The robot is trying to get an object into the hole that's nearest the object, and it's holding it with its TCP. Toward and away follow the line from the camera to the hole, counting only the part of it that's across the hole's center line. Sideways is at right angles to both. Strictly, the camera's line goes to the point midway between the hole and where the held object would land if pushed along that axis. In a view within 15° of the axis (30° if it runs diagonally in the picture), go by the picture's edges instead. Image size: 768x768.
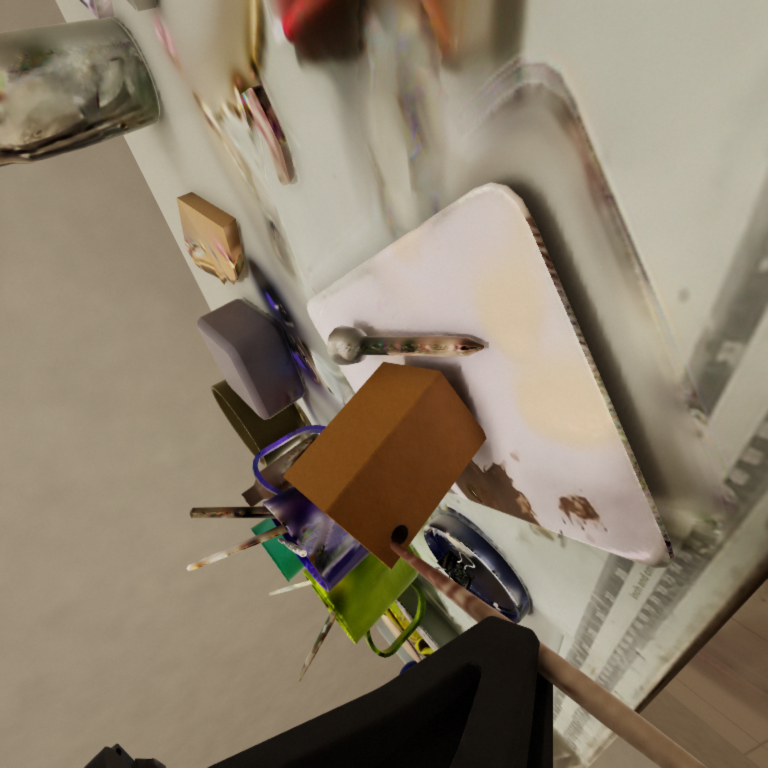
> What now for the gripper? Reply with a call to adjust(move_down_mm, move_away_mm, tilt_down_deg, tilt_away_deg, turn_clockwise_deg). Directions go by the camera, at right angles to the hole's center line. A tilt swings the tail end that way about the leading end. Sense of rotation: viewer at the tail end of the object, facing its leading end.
adjust(-4.8, 2.4, 0, 12, 0)
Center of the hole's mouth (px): (399, 534)
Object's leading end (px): (391, 544)
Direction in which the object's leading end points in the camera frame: [-0.41, 0.00, 0.91]
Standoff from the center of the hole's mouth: 2 mm
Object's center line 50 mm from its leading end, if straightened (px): (480, 613)
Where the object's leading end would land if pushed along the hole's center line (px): (389, 542)
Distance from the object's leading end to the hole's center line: 5 mm
